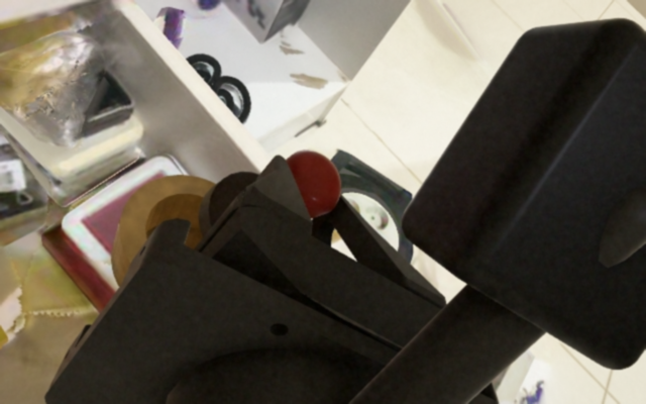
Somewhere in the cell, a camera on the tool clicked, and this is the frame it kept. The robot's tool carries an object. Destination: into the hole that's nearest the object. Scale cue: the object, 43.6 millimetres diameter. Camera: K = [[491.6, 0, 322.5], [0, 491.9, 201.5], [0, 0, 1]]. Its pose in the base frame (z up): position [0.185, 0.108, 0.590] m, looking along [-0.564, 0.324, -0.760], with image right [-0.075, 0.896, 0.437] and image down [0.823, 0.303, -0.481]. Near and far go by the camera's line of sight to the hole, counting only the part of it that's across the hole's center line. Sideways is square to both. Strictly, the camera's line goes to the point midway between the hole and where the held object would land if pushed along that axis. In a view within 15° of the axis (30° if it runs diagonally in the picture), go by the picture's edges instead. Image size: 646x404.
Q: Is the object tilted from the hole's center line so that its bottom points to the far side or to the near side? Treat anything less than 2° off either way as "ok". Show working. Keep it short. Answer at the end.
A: Bottom at x=240, y=222
50 mm back along its center line: x=294, y=192
If it were straight, that would be at x=277, y=168
The difference has a component of 9.8 px to the near side
At about 1.86 px/mm, that's 9.8 / 1.86 = 5.3 mm
Its top leans asin(5.3 / 50) = 6° that way, so its bottom points to the far side
=> Far side
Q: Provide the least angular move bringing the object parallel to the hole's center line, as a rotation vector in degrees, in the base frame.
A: [11, -9, 0]
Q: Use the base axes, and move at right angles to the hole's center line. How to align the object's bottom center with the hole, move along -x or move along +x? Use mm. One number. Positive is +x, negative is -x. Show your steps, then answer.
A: Move right ≈ -19.9 mm, along [0.27, 0.96, 0.00]
Move to the far side ≈ 4.4 mm, along [-0.96, 0.27, 0.00]
x: -19.9 × 0.27 + 4.4 × -0.96 = -9.6 mm
=> -9.6
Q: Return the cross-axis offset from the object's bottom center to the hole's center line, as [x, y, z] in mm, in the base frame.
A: [-9.5, -18.0, 0.0]
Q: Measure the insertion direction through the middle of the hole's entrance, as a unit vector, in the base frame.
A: [0.00, 0.00, -1.00]
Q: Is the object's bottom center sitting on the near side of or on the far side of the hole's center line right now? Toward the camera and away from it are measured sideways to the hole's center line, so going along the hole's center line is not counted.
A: Near side
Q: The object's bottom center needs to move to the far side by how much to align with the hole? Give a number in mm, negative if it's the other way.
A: +4.4
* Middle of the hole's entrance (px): x=190, y=230
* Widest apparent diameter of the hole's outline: 87 px
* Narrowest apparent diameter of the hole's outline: 75 px
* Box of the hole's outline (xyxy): [145, 193, 231, 270]
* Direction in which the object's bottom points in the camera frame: [-0.58, 0.28, 0.77]
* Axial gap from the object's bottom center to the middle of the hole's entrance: 39.5 mm
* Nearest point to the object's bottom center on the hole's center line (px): x=208, y=195
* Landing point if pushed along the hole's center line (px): x=218, y=254
